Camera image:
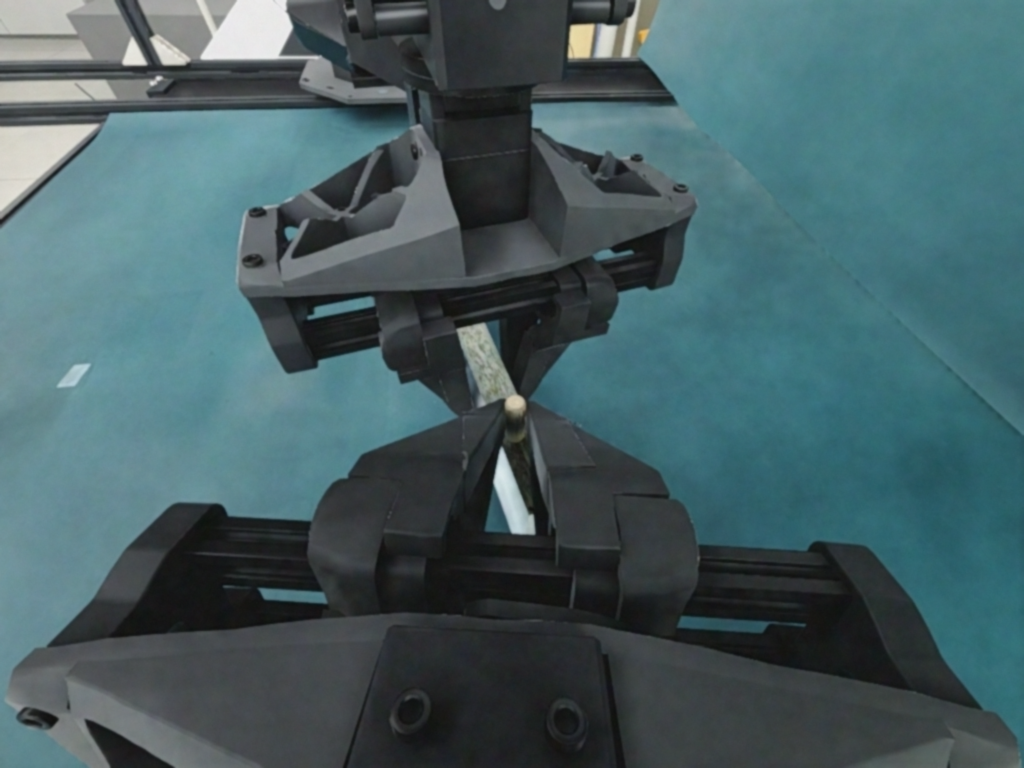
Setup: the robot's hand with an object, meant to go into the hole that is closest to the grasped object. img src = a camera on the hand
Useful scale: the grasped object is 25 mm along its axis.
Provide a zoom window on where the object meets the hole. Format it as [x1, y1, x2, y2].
[470, 370, 570, 470]
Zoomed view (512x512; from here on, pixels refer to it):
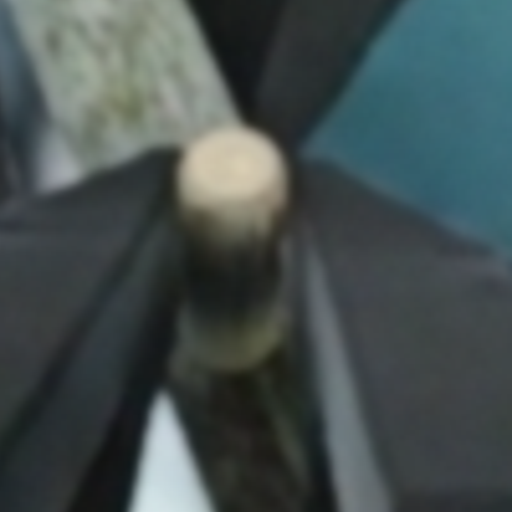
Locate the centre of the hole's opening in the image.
[237, 329]
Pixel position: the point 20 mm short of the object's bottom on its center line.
[232, 197]
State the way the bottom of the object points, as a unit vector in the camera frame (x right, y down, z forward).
[-0.01, 0.63, 0.78]
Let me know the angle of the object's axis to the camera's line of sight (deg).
32°
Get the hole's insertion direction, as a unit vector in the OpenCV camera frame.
[-0.03, 0.63, 0.78]
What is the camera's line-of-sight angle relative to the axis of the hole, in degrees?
32°
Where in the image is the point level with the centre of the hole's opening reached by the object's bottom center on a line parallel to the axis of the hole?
[227, 353]
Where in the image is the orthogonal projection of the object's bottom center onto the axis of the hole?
[238, 315]
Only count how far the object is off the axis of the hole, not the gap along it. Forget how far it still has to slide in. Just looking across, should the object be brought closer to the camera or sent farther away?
farther away
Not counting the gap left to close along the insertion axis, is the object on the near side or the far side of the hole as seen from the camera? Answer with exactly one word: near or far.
near
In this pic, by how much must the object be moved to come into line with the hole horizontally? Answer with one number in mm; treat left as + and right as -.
-1 mm
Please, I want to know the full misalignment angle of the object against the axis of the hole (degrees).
1°
